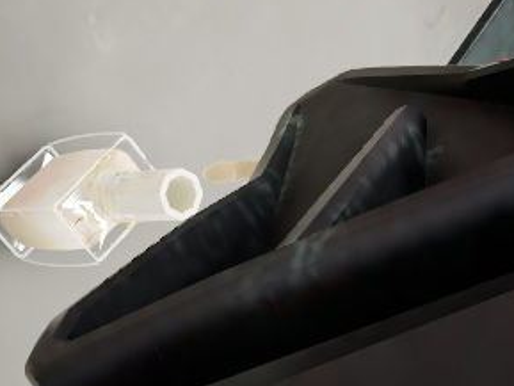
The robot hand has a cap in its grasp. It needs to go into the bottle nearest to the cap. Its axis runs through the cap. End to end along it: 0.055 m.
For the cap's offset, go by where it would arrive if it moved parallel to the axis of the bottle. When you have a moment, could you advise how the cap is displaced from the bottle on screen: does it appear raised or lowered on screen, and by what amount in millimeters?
Raised, 3.9 mm

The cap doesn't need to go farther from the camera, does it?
Yes, it does.

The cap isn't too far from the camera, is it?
No, it isn't.

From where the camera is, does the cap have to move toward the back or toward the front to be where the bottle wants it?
back
